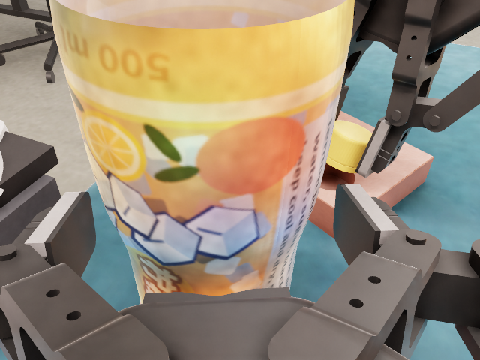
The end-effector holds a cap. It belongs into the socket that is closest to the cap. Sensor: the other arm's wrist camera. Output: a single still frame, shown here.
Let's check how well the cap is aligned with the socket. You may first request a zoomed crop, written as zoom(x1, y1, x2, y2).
zoom(280, 80, 410, 210)
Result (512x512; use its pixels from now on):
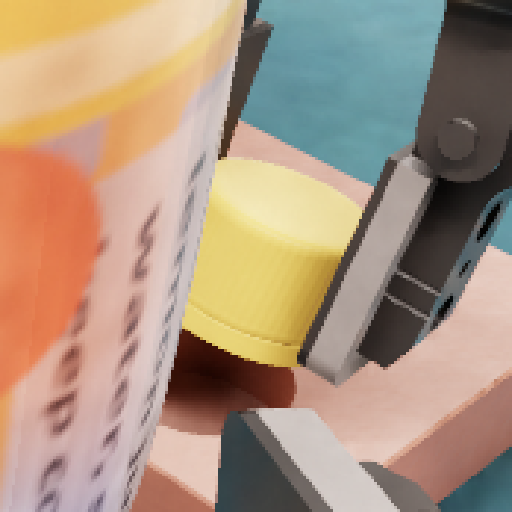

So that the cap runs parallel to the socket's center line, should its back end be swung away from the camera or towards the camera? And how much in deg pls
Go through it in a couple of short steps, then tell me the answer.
If it were straight, the cap would be seen about 55° from end-on
It's seen about 66° from end-on
Its back end leans 66 - 55 = 11° away from the camera, so its bottom points towards the camera
Answer: 11 degrees towards

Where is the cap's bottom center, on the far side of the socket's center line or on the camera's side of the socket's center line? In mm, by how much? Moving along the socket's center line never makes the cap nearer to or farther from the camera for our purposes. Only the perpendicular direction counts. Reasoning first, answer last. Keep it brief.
Bottom at (241, 312), socket at (200, 374)
Gap along the axis ≈ 15.6 mm
Pushed straight in, it lands at (226, 388)
Its miss has a component of 9.3 px towards the camera
Scale that way ≈ 3.69 px/mm
Offset = 9.3 / 3.69 = 2.5 mm
Answer: 2.5 mm to the camera's side
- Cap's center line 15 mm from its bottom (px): (279, 231)
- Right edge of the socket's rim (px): (296, 392)
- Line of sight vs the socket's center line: 52 degrees
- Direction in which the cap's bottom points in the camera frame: [-0.27, 0.81, 0.52]
